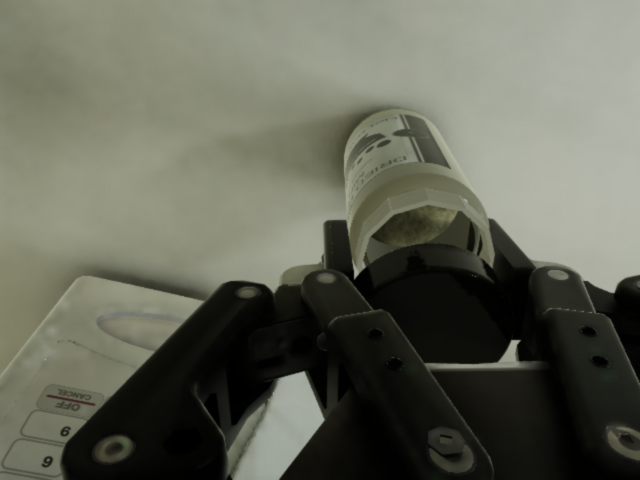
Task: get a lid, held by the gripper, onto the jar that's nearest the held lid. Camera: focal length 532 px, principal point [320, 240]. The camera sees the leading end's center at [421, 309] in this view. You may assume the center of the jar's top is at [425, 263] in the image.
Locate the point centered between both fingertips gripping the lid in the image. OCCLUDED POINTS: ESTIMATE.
[405, 244]
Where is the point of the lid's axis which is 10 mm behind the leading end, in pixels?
[428, 333]
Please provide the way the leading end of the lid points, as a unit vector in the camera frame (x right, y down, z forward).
[-0.02, -0.54, 0.84]
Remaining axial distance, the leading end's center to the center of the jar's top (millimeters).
6 mm
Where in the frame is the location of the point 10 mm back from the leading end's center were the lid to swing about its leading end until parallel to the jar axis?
[427, 331]
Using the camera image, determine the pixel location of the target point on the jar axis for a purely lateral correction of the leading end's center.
[429, 275]
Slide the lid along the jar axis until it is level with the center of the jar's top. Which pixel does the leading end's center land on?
[418, 296]
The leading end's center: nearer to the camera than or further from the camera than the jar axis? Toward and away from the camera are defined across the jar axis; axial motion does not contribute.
further
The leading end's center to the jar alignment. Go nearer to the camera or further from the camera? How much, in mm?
nearer, 10 mm
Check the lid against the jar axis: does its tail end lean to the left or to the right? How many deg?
right, 1°
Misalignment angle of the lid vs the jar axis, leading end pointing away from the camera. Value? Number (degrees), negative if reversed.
-4
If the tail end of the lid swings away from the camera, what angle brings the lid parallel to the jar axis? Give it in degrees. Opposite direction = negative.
-4
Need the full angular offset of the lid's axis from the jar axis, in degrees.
4°
